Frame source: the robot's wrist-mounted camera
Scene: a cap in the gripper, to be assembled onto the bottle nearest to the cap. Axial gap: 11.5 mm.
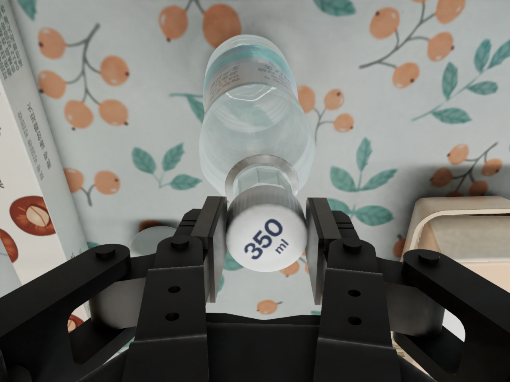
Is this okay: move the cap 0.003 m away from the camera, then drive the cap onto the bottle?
No. Swing the cap's rear end 7° away from the camera, pivoting on its leading end. Then make that move, and slide it straight on.
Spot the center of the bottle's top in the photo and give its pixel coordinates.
[264, 206]
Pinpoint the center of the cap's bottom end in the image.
[265, 219]
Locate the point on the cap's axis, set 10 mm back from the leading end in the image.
[266, 233]
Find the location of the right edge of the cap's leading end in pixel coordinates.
[303, 214]
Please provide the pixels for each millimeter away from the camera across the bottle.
2.0
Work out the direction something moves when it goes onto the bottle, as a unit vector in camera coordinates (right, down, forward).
[-0.06, -0.56, 0.82]
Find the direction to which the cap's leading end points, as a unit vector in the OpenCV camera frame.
[-0.03, -0.46, 0.89]
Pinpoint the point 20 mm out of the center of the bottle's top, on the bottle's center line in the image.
[268, 238]
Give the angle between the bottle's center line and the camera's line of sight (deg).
37
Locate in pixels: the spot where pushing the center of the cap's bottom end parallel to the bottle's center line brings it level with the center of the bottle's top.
[262, 201]
